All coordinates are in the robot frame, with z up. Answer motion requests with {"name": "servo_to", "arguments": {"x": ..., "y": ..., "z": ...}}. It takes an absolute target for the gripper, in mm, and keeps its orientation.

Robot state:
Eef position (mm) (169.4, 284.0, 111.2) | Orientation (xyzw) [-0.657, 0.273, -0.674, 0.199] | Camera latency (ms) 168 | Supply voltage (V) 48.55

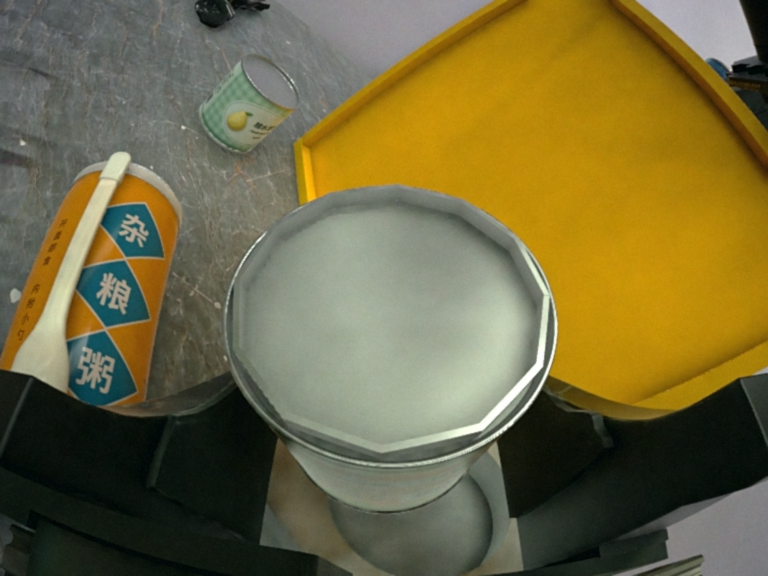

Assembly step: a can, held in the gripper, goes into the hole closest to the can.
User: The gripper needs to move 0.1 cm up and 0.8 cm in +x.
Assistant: {"name": "servo_to", "arguments": {"x": 177.4, "y": 284.0, "z": 112.2}}
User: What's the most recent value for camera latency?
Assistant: 168 ms
